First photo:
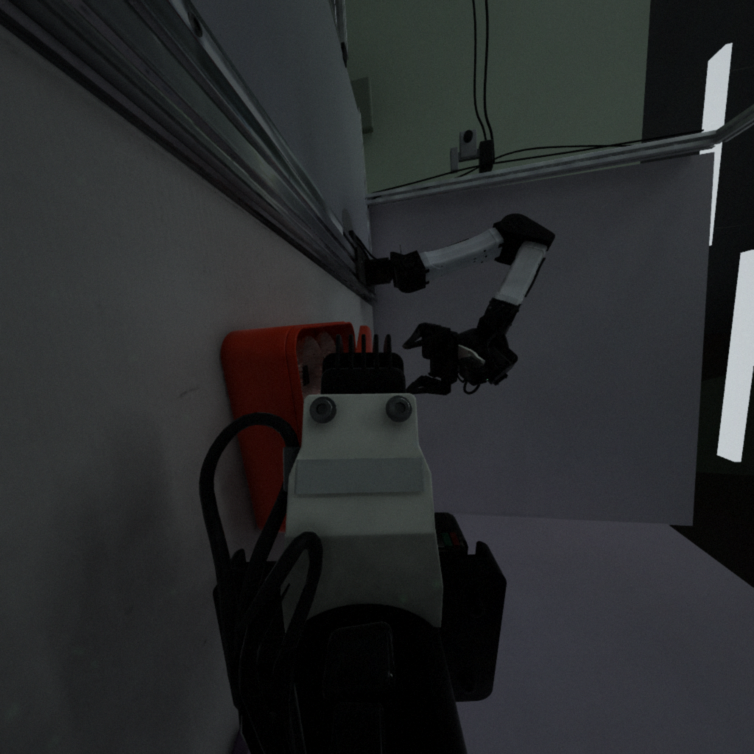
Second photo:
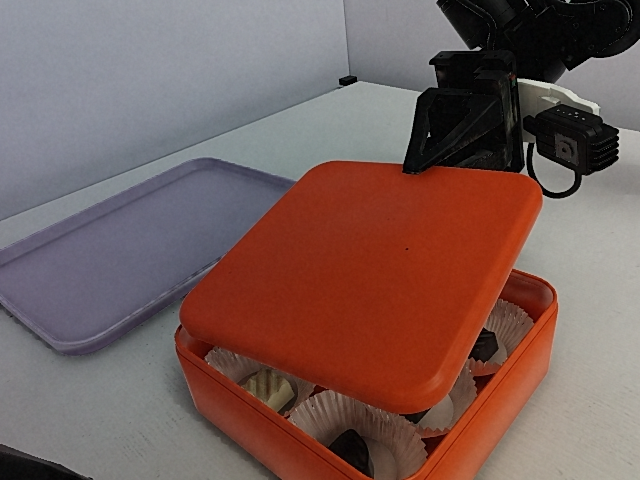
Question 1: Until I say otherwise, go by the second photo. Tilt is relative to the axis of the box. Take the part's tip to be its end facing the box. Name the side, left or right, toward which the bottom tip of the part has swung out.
right
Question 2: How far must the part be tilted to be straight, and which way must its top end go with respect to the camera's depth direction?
5 degrees, top end away from the camera
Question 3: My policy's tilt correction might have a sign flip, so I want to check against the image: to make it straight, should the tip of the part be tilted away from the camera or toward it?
The tip should be tilted toward the camera.
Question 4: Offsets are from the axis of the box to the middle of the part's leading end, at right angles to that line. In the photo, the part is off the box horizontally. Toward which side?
The right side
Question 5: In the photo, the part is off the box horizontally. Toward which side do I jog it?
The left side
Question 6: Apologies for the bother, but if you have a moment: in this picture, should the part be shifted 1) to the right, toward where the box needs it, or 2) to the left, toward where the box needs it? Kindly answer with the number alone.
2
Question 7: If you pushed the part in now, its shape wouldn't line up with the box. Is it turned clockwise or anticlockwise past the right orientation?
It's turned anticlockwise past it.
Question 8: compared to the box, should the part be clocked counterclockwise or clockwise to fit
clockwise
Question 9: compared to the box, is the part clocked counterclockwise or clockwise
counterclockwise
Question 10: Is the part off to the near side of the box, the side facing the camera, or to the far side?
far
